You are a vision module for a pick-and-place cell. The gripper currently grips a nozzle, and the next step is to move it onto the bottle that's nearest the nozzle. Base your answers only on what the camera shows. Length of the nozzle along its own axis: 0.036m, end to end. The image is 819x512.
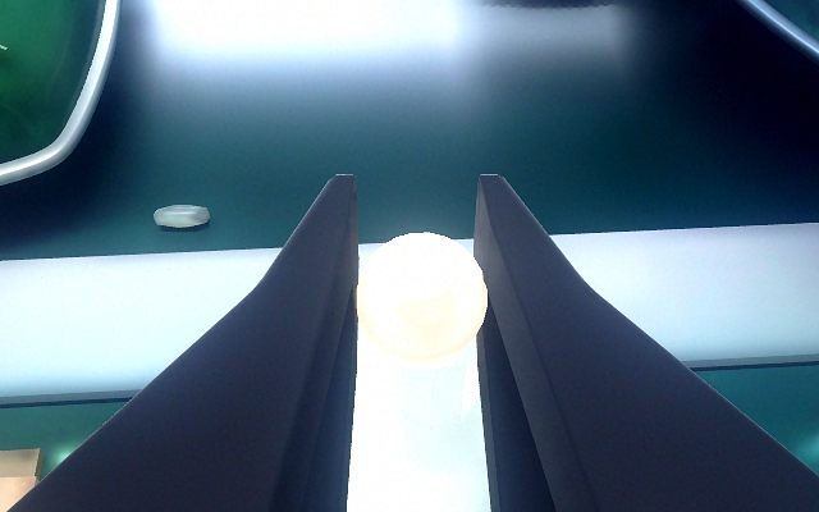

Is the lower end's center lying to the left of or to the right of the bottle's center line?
left
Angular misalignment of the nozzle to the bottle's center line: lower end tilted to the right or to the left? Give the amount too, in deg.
left, 0.8°
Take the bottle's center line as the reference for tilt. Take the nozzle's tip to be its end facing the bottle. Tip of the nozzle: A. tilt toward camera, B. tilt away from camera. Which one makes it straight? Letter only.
A
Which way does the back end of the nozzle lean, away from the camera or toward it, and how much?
Toward the camera, 31.1 degrees.
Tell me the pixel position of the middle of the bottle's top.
x=437, y=332
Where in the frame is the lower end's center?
x=417, y=309
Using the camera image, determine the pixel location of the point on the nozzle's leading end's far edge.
x=420, y=250
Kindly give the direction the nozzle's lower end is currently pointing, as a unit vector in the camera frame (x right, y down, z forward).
[0.00, 0.16, 0.99]
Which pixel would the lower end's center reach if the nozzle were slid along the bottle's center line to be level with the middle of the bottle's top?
x=416, y=332
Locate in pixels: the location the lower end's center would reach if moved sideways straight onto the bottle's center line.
x=438, y=309
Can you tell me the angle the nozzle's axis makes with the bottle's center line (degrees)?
31.1°
